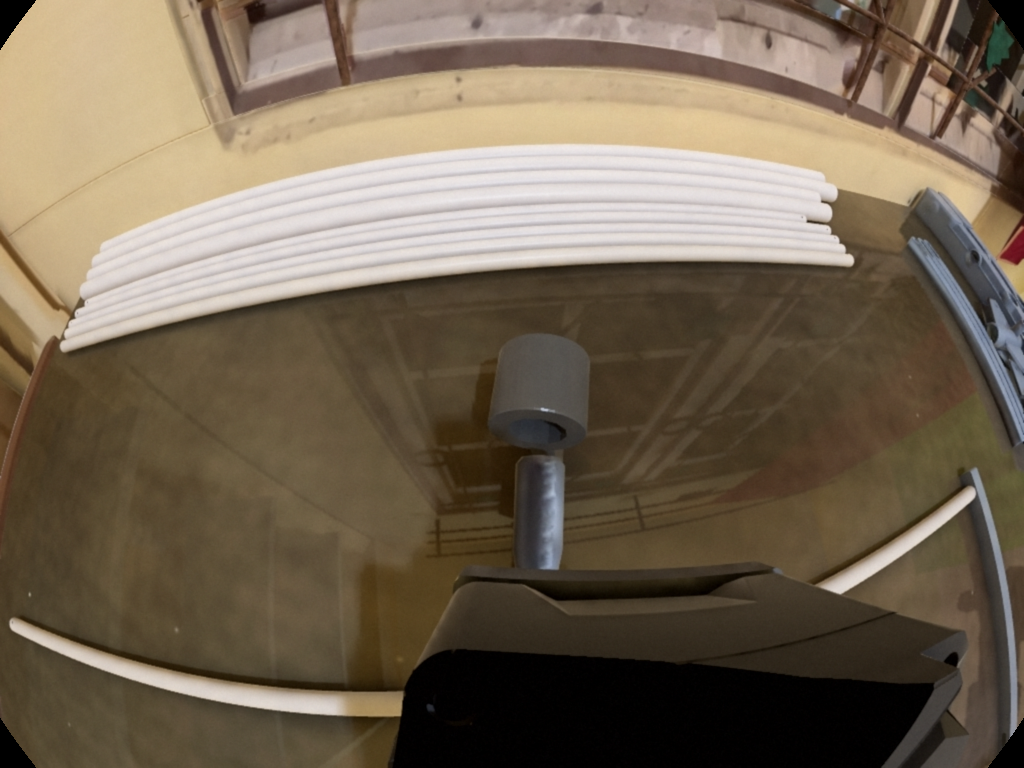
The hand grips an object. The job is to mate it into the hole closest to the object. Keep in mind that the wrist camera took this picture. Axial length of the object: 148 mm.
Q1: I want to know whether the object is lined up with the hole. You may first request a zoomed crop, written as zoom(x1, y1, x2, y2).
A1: zoom(430, 380, 660, 610)
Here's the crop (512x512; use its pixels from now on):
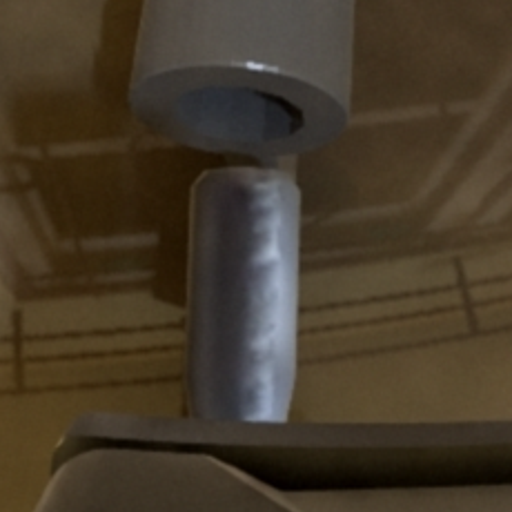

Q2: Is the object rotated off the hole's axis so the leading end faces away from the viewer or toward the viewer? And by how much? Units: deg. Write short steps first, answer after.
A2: If it were straight, the object would be seen about 70° from end-on
It's seen about 83° from end-on
Its back end leans 83 - 70 = 13° away from the viewer, so its leading end points toward the viewer
So: 13° toward

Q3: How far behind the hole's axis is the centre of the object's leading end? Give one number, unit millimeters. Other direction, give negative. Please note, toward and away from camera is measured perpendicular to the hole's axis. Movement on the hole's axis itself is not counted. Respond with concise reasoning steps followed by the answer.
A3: Leading end at (245, 172), hole at (237, 115)
Gap along the axis ≈ 8.7 mm
Pushed straight in, it lands at (251, 121)
Its miss has a component of 4.7 px away from the viewer
Scale that way ≈ 2.53 px/mm
Offset = 4.7 / 2.53 = 1.9 mm
So: 1.9

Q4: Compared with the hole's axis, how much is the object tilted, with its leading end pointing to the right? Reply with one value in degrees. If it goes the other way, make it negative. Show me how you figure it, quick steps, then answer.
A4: Leading end at (245, 172)
30 mm back along its center line: (241, 365)
If it were straight, that would be at (224, 363)
The difference has a component of 17.9 px to the right
At about 6.75 px/mm, that's 17.9 / 6.75 = 2.7 mm
Its back end leans asin(2.7 / 30) = 5° that way, so its leading end points to the left
So: -5

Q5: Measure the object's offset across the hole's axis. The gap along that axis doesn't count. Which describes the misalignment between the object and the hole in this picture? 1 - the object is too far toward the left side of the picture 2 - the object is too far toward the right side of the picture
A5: 2

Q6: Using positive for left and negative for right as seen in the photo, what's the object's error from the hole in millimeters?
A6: -2.2 mm
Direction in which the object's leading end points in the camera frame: [0.03, -0.95, 0.30]
